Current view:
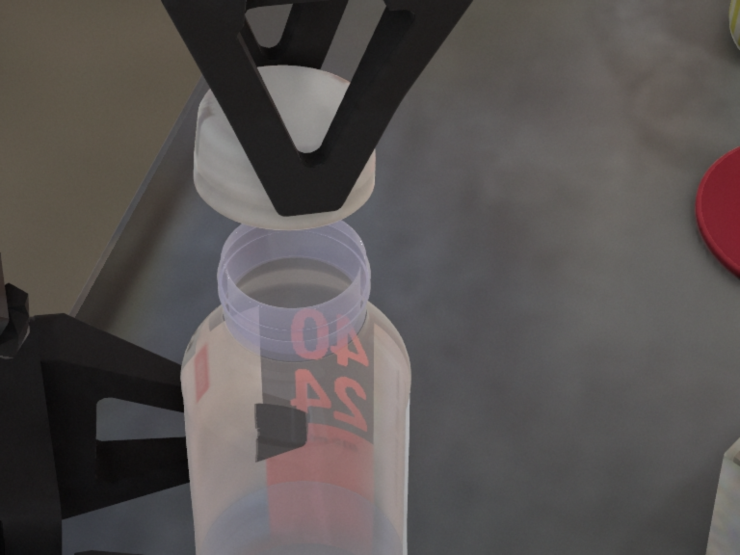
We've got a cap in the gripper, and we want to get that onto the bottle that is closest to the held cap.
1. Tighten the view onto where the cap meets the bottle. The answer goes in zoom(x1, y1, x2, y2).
zoom(130, 50, 430, 350)
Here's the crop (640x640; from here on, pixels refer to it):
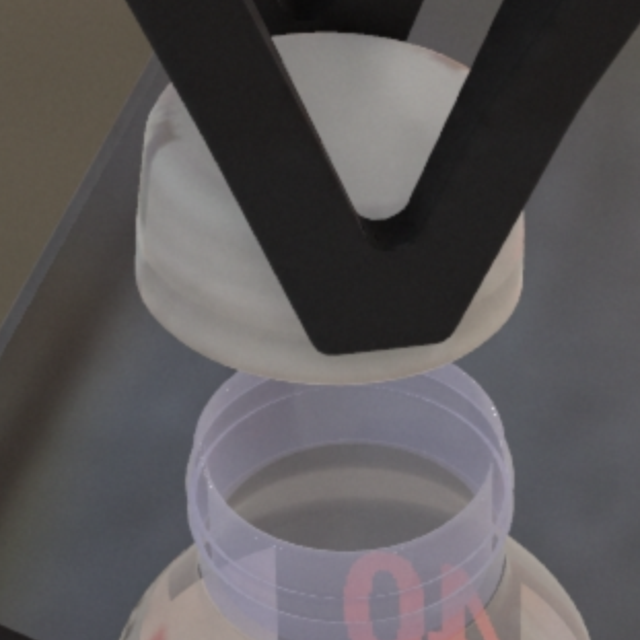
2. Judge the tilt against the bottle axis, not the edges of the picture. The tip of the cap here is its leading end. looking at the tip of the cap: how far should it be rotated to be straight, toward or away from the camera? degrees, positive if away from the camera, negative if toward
+10.0°
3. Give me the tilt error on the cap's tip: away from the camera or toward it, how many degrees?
Toward the camera, 10.0°
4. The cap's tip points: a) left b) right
a
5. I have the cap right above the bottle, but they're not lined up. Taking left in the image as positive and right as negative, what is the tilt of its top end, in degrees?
-2.8°
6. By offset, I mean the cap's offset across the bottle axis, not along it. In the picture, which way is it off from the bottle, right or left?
left
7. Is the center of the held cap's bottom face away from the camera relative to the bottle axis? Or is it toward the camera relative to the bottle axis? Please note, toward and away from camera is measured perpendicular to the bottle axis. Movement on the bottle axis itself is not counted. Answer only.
Away
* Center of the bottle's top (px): (349, 442)
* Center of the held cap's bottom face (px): (329, 280)
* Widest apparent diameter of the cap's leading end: 386 px
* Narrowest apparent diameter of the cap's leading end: 214 px
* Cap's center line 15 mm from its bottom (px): (332, 162)
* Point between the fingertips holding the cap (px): (341, 231)
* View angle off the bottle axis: 44.3°
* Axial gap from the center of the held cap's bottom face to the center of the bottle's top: 22.3 mm
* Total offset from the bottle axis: 3.3 mm
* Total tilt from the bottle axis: 10.3°
